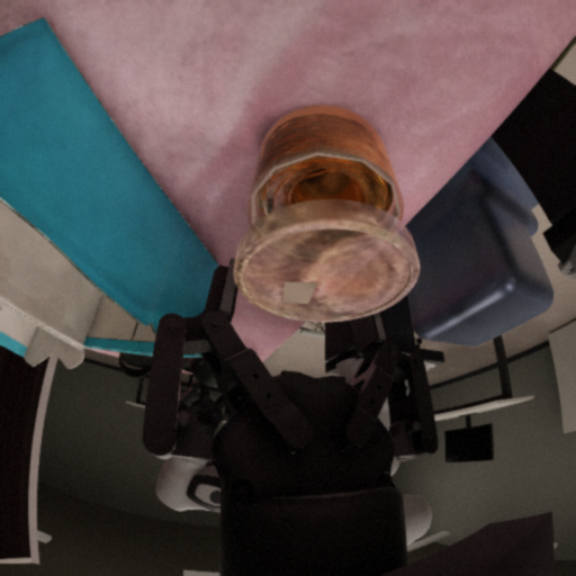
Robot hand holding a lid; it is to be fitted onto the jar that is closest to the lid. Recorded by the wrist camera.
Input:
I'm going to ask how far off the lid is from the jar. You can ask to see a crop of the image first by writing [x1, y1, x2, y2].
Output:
[180, 130, 440, 390]
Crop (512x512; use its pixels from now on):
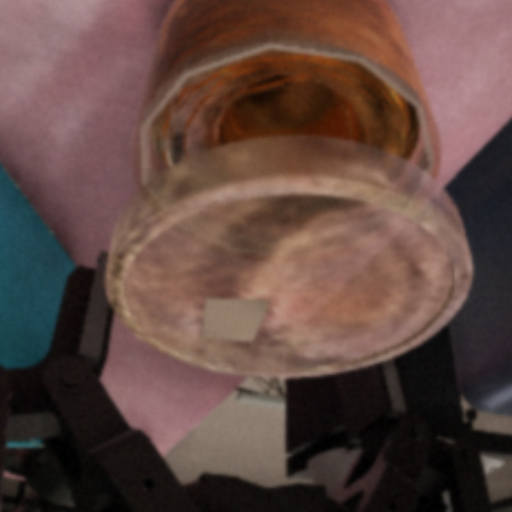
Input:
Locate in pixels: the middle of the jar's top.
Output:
[286, 170]
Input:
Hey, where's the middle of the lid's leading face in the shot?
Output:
[288, 268]
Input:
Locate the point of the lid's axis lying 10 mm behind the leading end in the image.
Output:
[290, 302]
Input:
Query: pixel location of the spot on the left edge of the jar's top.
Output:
[141, 177]
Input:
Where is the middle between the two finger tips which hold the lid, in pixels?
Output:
[238, 293]
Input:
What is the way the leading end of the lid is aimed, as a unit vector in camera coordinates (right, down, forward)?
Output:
[0.04, -0.86, 0.50]
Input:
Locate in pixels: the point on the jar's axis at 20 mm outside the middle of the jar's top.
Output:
[288, 227]
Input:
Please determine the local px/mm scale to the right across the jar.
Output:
3.7
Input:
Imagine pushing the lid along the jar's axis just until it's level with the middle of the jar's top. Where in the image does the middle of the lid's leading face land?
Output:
[286, 187]
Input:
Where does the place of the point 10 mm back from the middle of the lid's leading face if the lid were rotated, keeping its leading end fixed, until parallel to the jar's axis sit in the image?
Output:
[289, 302]
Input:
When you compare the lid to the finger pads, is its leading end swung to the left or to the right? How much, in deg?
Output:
0°
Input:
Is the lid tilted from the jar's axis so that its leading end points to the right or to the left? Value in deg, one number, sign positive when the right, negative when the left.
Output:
-1
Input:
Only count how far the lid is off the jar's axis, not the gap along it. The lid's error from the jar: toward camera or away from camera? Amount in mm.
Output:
Away from camera, 6.8 mm.
